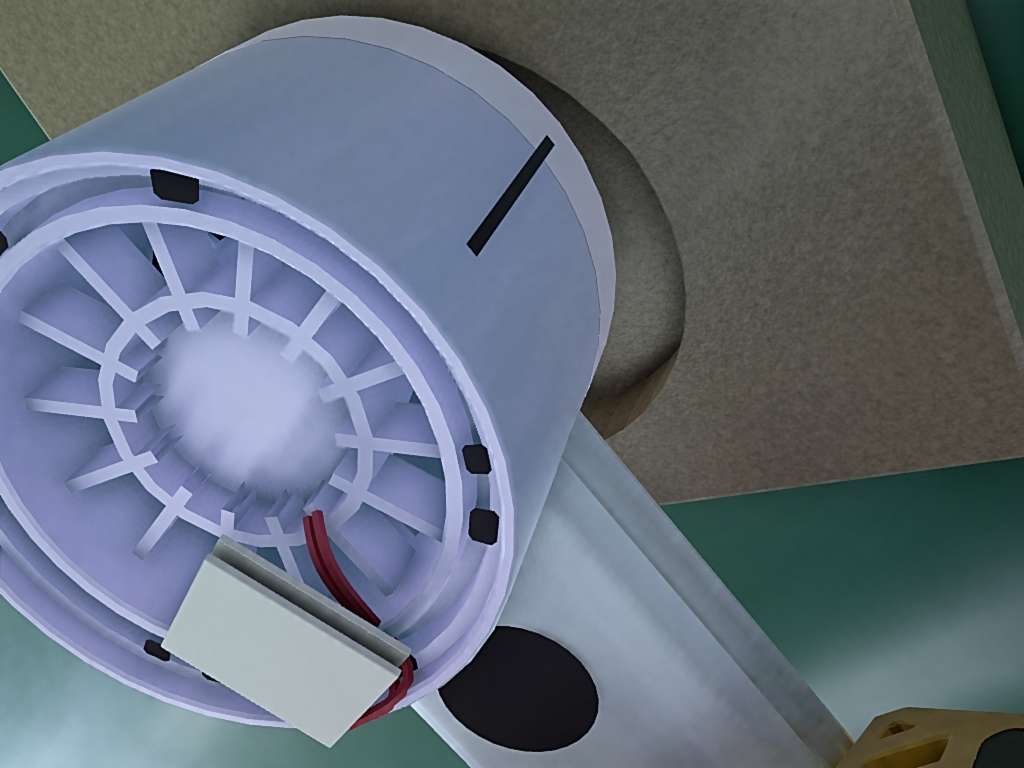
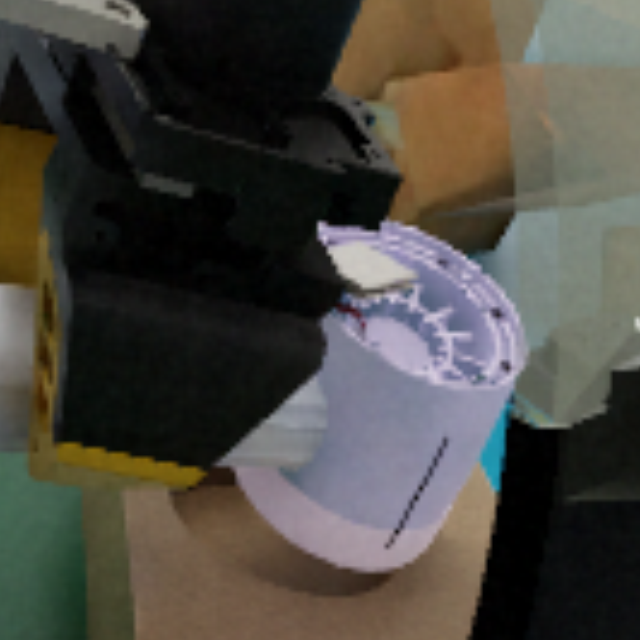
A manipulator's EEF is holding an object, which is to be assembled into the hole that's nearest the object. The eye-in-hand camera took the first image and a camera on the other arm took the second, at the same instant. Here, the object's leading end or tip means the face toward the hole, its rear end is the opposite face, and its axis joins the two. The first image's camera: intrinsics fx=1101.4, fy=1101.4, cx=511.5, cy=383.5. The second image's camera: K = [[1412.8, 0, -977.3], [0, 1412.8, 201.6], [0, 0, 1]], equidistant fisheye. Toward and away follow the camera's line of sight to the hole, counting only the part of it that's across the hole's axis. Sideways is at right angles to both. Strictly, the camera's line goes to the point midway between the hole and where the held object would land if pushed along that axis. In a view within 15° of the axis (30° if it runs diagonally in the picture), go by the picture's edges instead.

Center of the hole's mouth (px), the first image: (452, 272)
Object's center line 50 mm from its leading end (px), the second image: (410, 311)
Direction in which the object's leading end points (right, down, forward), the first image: [0.24, -0.48, 0.84]
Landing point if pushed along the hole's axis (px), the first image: (420, 217)

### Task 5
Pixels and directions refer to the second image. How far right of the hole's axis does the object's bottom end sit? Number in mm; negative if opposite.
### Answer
9
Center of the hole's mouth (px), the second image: (287, 513)
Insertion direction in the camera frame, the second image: [0.09, 0.93, 0.36]
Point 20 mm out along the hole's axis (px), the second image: (311, 441)
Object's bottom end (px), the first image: (384, 256)
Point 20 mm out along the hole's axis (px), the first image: (390, 349)
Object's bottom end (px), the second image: (332, 478)

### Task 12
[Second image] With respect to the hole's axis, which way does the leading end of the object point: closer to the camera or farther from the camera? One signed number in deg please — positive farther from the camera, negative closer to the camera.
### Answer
9

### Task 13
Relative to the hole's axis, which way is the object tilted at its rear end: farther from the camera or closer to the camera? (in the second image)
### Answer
Closer
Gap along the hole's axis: 11 mm
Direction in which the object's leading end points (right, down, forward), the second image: [0.15, 0.84, 0.53]

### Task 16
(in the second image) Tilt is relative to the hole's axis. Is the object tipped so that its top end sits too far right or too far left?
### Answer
right

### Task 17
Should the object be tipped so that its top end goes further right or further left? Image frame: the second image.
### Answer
left
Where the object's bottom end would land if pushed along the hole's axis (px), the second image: (318, 518)

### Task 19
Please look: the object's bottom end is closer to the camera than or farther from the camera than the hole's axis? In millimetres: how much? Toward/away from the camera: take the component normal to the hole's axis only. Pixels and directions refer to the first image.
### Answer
Closer, 4 mm

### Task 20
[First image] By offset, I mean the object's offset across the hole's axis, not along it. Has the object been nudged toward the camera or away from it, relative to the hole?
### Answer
Toward it
